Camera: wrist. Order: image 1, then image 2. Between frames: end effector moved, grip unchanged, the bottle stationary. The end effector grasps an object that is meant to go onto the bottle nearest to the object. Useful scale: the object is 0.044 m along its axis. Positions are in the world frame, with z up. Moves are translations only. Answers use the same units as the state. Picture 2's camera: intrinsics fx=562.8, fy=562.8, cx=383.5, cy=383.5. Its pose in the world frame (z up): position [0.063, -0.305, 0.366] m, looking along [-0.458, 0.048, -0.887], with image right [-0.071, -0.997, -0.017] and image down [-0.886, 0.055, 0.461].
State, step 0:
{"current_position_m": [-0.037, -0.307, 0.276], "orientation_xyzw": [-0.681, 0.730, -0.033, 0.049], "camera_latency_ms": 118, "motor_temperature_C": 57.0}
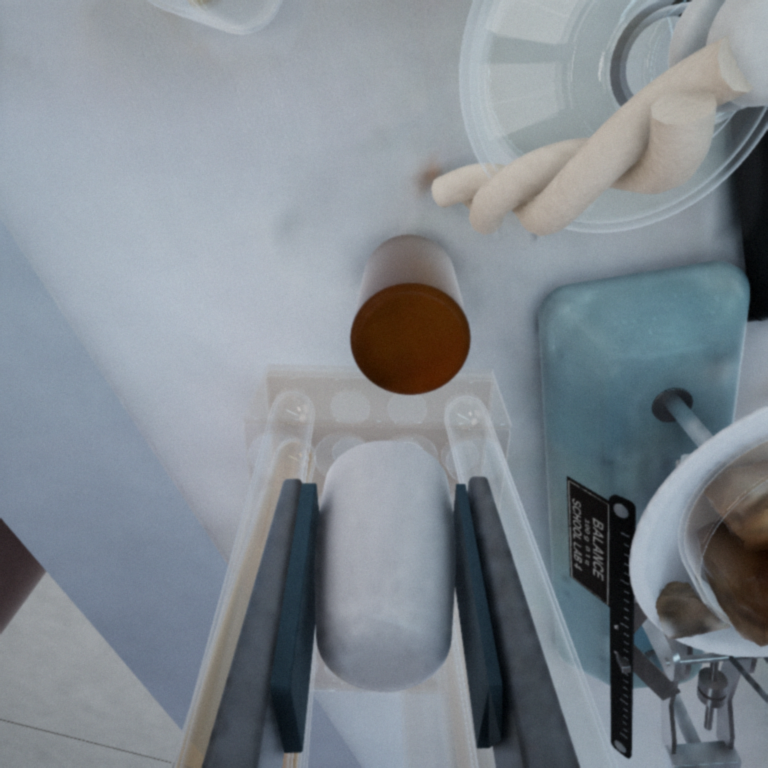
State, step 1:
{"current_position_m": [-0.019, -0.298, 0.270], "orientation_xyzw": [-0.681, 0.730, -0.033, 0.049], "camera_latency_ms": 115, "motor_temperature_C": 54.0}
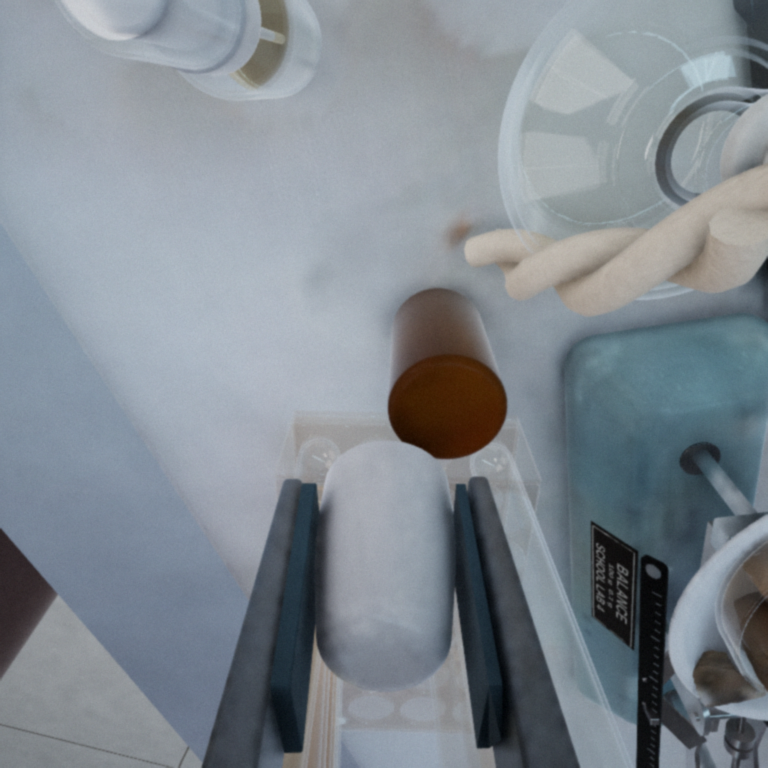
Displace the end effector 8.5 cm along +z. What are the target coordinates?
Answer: [-0.019, -0.298, 0.355]

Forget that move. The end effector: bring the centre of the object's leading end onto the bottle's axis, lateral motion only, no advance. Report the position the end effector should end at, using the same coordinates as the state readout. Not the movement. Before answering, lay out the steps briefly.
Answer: Now at [-0.019, -0.298, 0.270]
Move by [0.008, -0.017, 0.000]
x: -0.019 + 0.008 = -0.011
y: -0.298 - 0.017 = -0.315
z: 0.270 + 0.000 = 0.270
Answer: [-0.011, -0.315, 0.270]

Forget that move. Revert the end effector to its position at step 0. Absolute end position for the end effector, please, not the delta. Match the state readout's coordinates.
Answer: [-0.037, -0.307, 0.276]

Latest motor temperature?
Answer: 54.0 C
